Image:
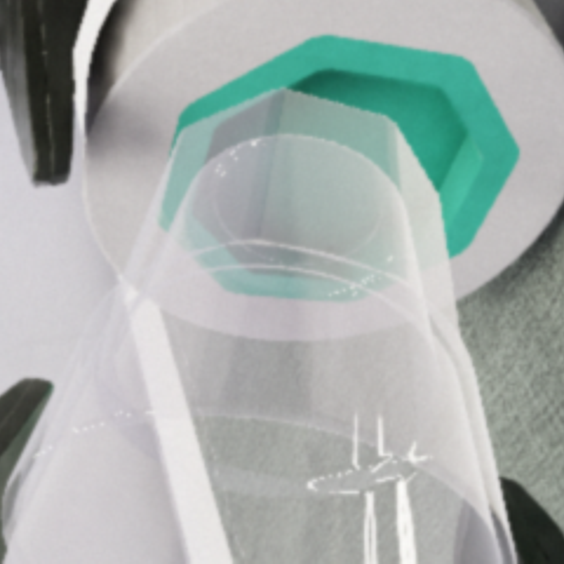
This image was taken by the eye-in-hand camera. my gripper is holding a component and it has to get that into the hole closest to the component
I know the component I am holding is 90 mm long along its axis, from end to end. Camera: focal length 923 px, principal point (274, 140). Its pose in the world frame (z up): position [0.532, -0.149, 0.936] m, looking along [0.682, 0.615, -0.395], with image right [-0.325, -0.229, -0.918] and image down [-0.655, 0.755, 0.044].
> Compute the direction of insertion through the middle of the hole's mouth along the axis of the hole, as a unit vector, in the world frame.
[0.98, 0.00, -0.22]
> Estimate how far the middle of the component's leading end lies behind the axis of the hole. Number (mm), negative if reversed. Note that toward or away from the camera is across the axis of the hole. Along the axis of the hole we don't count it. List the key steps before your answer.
Leading end at (297, 202), hole at (337, 186)
Gap along the axis ≈ 6.8 mm
Pushed straight in, it lands at (293, 182)
Its miss has a component of 13.0 px toward the viewer
Scale that way ≈ 2.93 px/mm
Offset = 13.0 / 2.93 = 4.4 mm
Answer: -4.4
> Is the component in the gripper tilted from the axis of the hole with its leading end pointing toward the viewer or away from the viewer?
Away
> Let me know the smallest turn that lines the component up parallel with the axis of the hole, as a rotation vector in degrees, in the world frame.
[0, -13, 0]
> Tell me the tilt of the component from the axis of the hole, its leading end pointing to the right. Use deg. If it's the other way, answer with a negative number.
+12
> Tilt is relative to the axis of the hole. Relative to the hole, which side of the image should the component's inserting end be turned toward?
Left
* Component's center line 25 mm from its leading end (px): (288, 278)
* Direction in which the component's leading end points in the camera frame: [0.10, -0.61, 0.79]
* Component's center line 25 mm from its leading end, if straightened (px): (313, 282)
